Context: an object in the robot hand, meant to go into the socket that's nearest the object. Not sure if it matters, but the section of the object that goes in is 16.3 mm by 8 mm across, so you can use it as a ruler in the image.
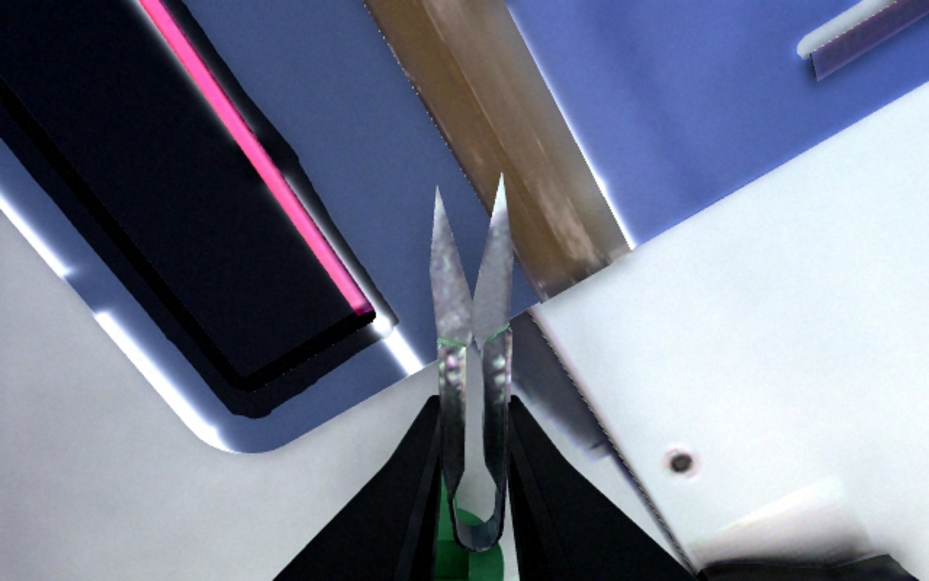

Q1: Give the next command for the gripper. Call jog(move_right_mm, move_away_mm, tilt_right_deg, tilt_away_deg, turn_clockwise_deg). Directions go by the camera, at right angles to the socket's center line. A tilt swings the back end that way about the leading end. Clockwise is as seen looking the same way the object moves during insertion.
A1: jog(-13.7, 0.7, 1, 5, 6)
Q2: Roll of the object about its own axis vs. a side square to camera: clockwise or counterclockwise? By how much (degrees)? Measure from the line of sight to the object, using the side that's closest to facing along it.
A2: counterclockwise, 8°
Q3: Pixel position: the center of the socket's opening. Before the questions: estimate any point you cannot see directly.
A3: [434, 558]
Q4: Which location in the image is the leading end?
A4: [477, 540]
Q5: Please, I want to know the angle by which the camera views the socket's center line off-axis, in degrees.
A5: 41°
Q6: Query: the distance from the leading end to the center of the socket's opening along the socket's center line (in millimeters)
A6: 7.6 mm
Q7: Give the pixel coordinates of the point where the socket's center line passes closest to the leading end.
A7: [433, 539]
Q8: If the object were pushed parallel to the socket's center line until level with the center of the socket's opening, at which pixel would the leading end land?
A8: [476, 559]
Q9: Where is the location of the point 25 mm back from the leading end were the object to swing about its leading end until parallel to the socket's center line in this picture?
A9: [477, 472]
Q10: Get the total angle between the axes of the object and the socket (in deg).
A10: 5°
